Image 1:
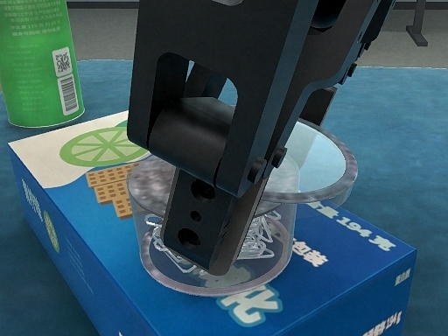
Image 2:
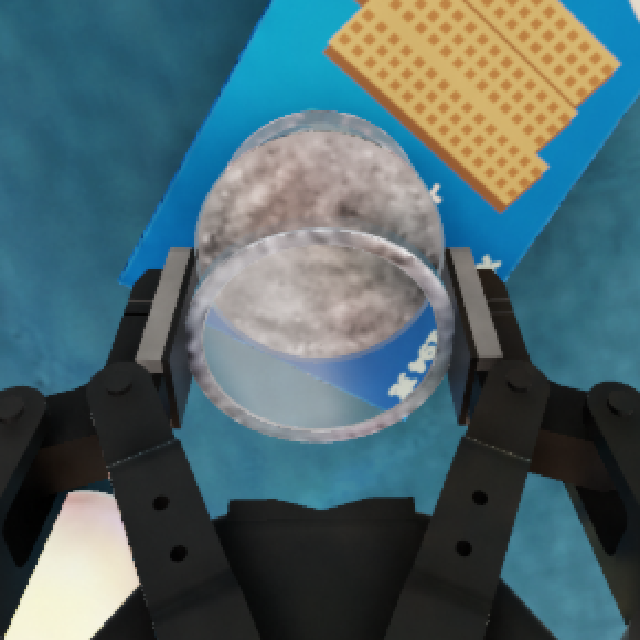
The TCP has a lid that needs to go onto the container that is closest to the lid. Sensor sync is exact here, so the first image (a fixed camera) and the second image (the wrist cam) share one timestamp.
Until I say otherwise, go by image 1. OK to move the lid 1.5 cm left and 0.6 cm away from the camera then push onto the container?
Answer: Not yet. Tilt the lid's tail end 10° left and 3° away from the camera, pivoting on its leading end. Then make that move, and guide it straight on.
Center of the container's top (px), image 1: (213, 175)
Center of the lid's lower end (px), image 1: (258, 161)
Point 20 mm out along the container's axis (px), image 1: (211, 120)
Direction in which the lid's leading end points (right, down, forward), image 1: [-0.15, 0.85, 0.50]
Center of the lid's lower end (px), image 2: (321, 328)
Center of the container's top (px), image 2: (320, 250)
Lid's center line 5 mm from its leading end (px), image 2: (321, 342)
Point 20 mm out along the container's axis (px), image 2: (319, 286)
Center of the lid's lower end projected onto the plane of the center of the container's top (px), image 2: (321, 312)
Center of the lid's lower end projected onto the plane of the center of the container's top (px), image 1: (258, 183)

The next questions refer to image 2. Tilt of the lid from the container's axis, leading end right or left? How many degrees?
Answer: 1° left
